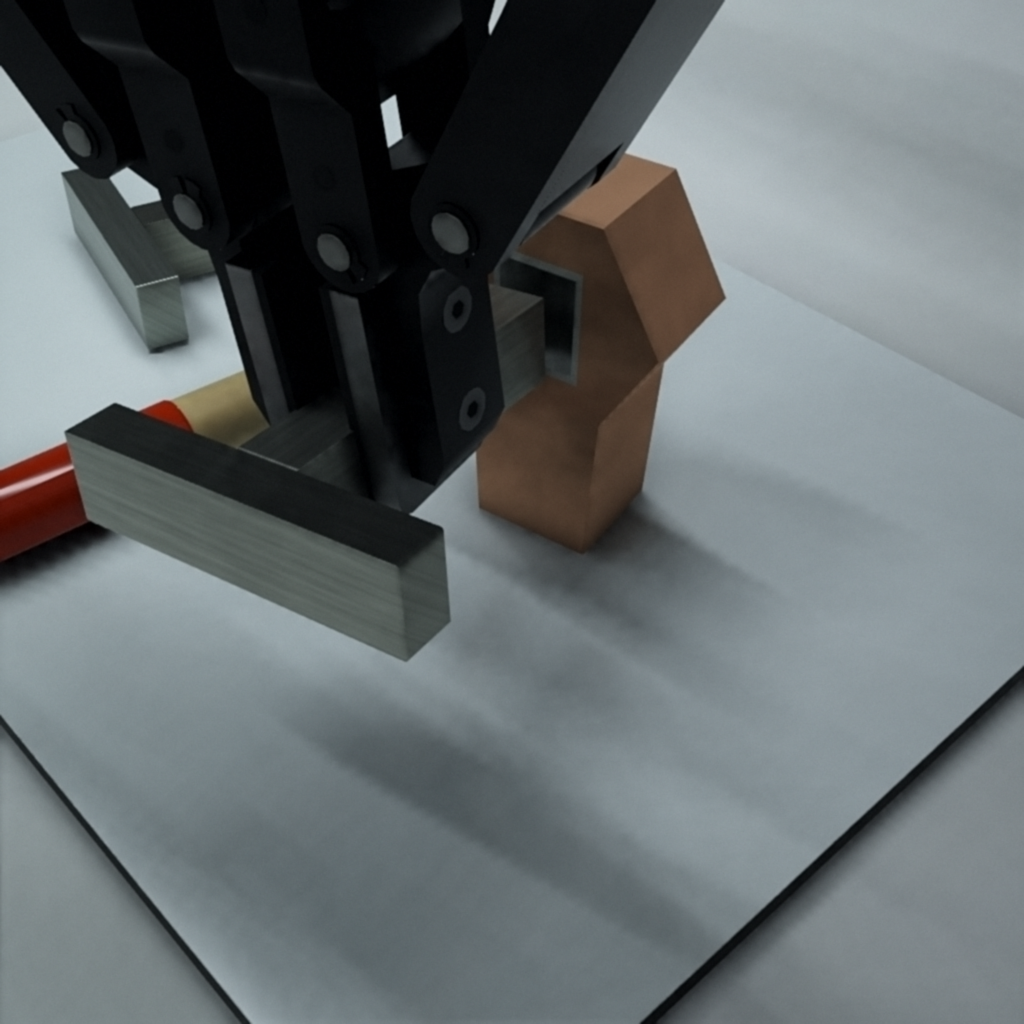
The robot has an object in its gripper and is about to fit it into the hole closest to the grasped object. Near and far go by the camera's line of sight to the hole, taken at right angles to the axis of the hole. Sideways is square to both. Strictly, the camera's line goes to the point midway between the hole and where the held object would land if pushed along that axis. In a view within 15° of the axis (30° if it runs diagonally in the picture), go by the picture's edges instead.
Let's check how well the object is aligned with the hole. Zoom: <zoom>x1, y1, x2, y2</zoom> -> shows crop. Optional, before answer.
<zoom>310, 170, 660, 520</zoom>
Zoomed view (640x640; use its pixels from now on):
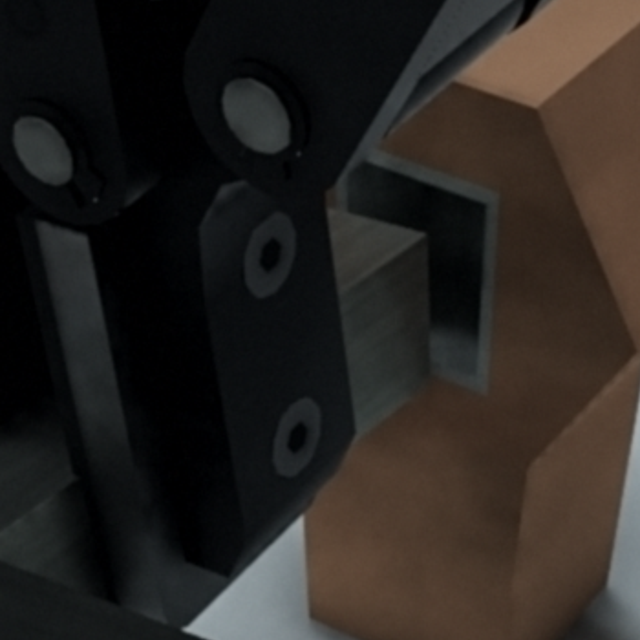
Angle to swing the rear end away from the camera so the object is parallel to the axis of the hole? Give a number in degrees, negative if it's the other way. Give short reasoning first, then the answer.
Leading end at (381, 294)
50 mm back along its center line: (18, 553)
If it were straight, that would be at (29, 593)
The difference has a component of 16.2 px nearer to the camera
At about 7.22 px/mm, that's 16.2 / 7.22 = 2.2 mm
Its rear end leans asin(2.2 / 50) = 3° that way, so its leading end points further from the camera
Final answer: 3
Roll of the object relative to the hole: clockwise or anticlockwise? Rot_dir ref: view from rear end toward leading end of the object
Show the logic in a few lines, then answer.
Across its leading end, its midline runs from (378, 218) to (383, 367)
Matched to the hole, that would run from (385, 220) to (376, 364)
So it's rolled about 6° anticlockwise
Final answer: anticlockwise
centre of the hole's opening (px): (413, 267)
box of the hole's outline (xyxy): [345, 154, 486, 378]
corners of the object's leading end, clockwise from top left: (328, 205), (429, 231), (432, 382), (335, 352)
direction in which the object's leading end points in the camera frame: [0.56, -0.49, 0.67]
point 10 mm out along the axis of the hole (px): (353, 318)
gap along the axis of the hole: 5.6 mm
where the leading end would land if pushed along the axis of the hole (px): (414, 266)
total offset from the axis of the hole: 0.2 mm
